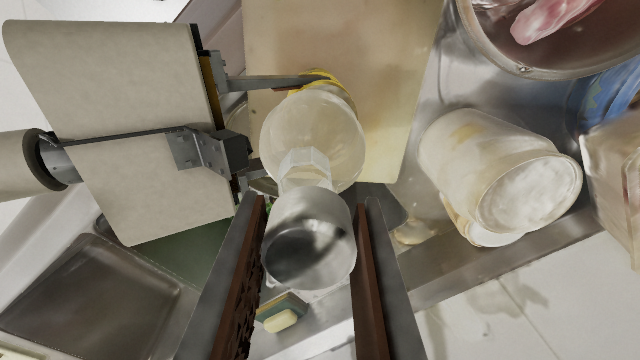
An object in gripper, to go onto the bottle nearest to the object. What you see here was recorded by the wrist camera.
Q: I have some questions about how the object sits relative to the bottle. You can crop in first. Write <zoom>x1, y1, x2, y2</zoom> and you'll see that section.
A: <zoom>210, 120, 400, 310</zoom>
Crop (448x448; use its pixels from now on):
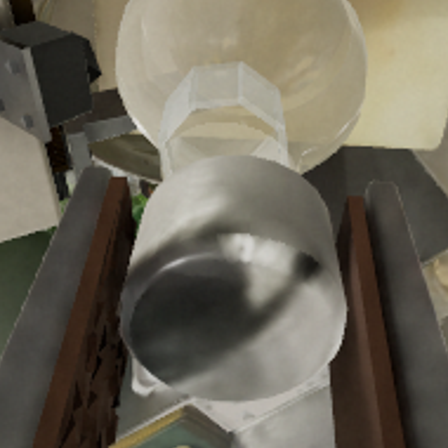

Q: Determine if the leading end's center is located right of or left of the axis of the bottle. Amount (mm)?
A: 2 mm right

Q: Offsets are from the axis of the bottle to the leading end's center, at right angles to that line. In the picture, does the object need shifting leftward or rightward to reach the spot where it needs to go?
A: It needs shifting leftward.

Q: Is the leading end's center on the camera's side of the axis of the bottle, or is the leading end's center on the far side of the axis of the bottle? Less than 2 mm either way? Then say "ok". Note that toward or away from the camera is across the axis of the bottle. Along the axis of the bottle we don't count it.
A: far side

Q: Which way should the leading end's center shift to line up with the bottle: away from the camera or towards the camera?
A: towards

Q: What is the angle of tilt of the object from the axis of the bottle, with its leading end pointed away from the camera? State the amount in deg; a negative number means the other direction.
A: 1

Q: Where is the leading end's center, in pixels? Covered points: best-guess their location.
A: [236, 235]

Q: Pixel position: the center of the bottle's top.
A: [223, 156]

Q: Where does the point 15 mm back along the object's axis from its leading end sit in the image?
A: [233, 307]

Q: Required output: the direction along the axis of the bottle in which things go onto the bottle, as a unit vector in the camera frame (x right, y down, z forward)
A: [-0.03, -0.50, 0.86]

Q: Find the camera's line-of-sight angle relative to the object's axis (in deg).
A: 39

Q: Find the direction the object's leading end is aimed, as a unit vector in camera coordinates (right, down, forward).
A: [-0.01, -0.50, 0.87]

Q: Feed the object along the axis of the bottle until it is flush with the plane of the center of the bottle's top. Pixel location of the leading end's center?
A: [236, 172]

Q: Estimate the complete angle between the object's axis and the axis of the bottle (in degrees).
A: 1
